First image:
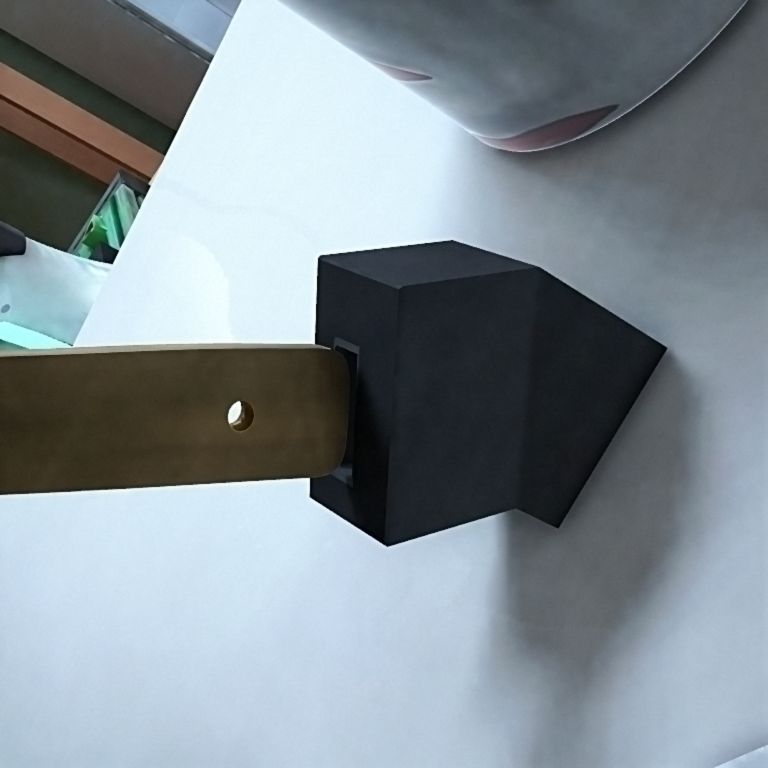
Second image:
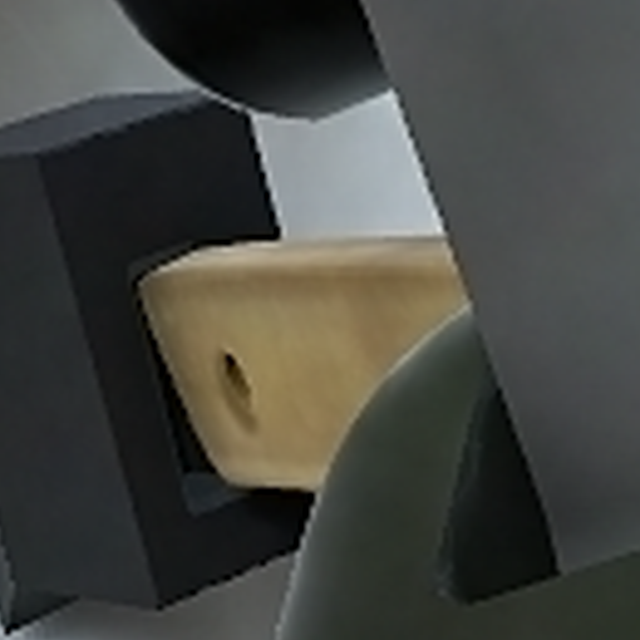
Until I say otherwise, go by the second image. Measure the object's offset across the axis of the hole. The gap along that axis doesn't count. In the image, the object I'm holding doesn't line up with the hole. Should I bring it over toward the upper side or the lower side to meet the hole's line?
lower

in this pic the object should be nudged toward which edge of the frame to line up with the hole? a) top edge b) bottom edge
b

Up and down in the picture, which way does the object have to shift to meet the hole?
Down

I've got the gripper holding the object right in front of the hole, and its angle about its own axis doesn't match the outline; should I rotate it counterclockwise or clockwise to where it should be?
Rotate it 7° clockwise.

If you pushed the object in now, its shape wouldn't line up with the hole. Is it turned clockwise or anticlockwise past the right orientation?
It's turned anticlockwise past it.

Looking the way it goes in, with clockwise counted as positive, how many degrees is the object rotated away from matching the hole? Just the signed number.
-7

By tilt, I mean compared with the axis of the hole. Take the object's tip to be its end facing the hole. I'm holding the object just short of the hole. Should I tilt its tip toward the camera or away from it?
Toward the camera.

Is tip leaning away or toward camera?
away
